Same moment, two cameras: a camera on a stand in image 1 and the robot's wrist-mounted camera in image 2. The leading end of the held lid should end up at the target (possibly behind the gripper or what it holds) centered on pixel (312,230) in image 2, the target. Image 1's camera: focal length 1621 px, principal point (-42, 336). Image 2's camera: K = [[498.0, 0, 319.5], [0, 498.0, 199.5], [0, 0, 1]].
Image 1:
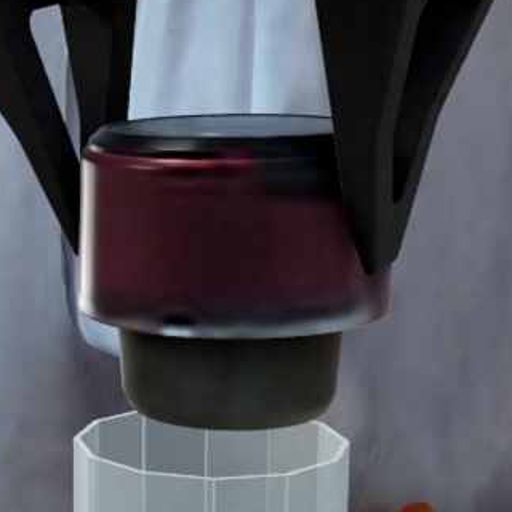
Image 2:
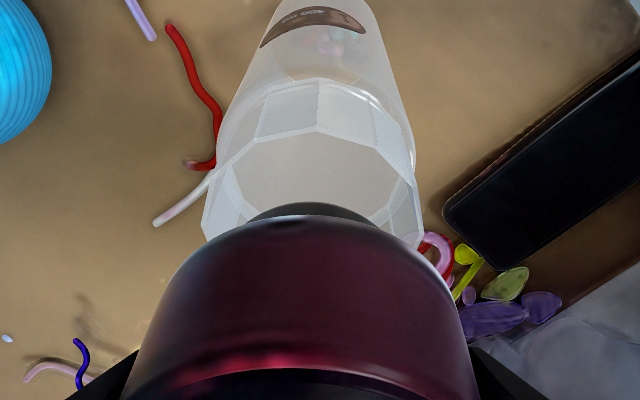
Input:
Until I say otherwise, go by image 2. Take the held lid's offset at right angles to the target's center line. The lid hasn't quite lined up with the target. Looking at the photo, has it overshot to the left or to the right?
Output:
It has overshot to the right.
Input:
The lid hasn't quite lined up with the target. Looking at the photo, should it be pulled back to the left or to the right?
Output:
It should be pulled back to the left.
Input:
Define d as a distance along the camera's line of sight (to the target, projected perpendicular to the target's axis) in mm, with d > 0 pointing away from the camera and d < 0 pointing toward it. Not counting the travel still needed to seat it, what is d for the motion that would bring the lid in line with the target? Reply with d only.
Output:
-9.0
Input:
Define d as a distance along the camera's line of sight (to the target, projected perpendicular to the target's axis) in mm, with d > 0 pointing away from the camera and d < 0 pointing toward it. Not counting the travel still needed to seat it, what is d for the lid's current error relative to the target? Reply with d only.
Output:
9.0
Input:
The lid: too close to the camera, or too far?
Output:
Too far
